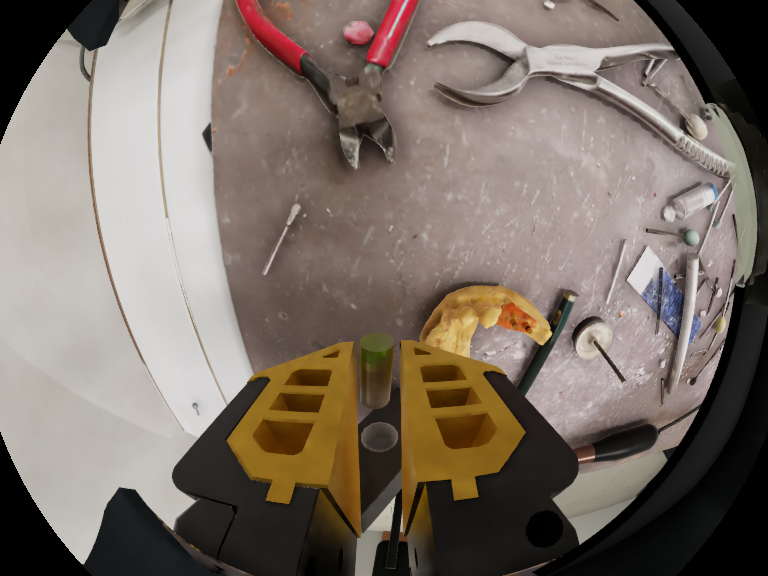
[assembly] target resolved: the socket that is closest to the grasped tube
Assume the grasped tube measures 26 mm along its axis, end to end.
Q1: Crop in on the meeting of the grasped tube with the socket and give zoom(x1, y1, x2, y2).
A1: zoom(260, 300, 460, 500)
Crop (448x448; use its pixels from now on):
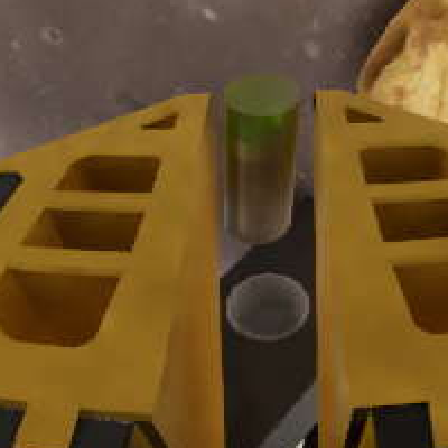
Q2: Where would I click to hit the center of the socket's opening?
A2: (267, 306)
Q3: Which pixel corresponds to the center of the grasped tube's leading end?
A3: (257, 220)
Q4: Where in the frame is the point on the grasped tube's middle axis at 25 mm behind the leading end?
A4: (261, 101)
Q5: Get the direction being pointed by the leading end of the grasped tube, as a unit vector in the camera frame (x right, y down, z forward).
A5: [-0.04, 0.92, 0.39]
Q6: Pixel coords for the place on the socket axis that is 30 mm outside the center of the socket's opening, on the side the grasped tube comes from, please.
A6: (272, 208)
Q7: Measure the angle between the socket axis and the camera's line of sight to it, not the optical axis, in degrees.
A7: 36°
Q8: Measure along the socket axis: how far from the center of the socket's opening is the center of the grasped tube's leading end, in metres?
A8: 0.0314 m
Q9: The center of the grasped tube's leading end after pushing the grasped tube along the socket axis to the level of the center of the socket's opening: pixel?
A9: (254, 321)
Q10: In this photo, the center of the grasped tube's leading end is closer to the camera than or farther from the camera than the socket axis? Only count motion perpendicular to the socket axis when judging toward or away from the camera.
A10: closer
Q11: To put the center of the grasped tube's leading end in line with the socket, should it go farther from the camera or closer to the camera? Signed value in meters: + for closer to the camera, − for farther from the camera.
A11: -0.0043
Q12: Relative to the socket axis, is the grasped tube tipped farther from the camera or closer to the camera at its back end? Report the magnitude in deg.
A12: farther, 1°
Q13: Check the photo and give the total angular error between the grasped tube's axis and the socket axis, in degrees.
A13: 1°
